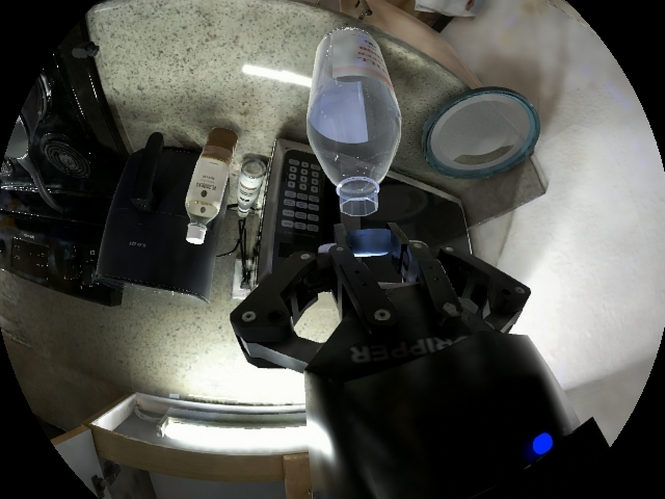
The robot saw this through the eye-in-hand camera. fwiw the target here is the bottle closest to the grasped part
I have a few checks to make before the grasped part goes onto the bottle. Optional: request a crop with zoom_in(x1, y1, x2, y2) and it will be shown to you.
zoom_in(310, 160, 420, 270)
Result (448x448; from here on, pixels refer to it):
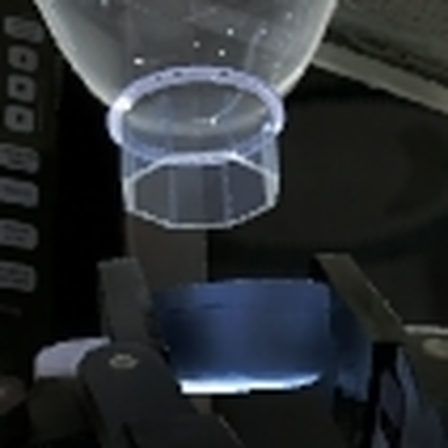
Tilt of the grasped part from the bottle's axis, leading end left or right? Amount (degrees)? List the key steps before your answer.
Leading end at (232, 292)
10 mm back along its center line: (236, 350)
If it were straight, that would be at (234, 347)
The difference has a component of 1.5 px right
At about 5.94 px/mm, that's 1.5 / 5.94 = 0.3 mm
Its back end leans asin(0.3 / 10) = 2° that way, so its leading end points left
=> 2 deg left
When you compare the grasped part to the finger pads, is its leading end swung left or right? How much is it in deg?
0 deg
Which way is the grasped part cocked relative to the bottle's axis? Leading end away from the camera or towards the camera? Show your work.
Leading end at (232, 292)
10 mm back along its center line: (236, 350)
If it were straight, that would be at (234, 347)
The difference has a component of 4.9 px away from the camera
At about 1.93 px/mm, that's 4.9 / 1.93 = 2.5 mm
Its back end leans asin(2.5 / 10) = 14° that way, so its leading end points towards the camera
=> towards
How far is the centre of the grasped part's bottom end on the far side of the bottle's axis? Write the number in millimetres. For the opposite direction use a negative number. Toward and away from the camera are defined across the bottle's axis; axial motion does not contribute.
11.5
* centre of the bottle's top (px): (201, 194)
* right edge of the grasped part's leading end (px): (327, 286)
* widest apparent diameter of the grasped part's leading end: 190 px
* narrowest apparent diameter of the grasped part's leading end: 24 px
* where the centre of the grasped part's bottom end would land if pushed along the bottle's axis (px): (228, 223)
